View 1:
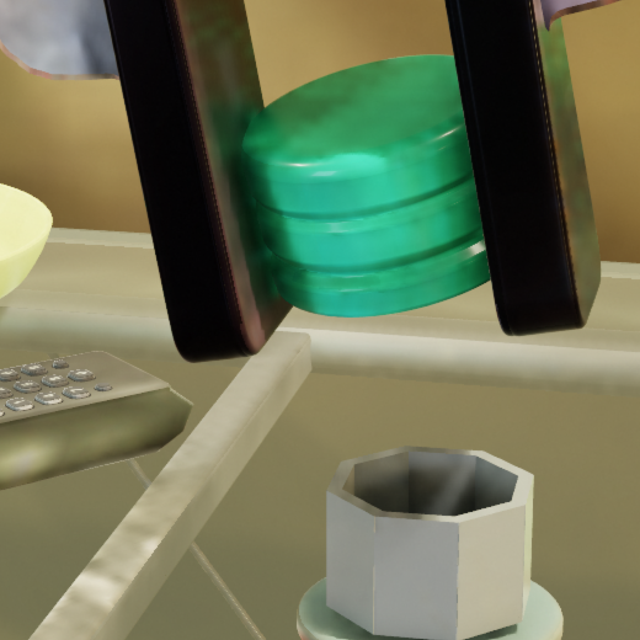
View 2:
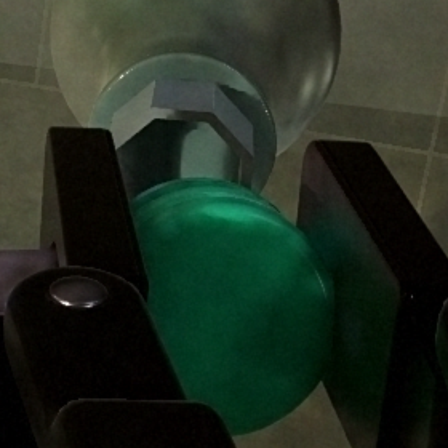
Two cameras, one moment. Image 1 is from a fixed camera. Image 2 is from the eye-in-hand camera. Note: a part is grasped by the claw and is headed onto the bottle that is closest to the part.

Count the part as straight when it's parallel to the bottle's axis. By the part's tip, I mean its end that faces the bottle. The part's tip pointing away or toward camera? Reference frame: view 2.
away

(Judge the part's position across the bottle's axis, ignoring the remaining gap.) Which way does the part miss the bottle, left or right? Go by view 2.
right

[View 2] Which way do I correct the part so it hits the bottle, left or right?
left

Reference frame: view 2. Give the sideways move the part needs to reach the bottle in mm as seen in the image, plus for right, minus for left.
-3 mm

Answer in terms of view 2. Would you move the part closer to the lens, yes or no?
Yes

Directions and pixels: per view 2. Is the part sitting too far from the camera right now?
Yes

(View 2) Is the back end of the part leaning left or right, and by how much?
Right, 12°

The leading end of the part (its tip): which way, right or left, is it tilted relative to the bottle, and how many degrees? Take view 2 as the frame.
Left, 12°

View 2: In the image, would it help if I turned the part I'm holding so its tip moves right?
Yes
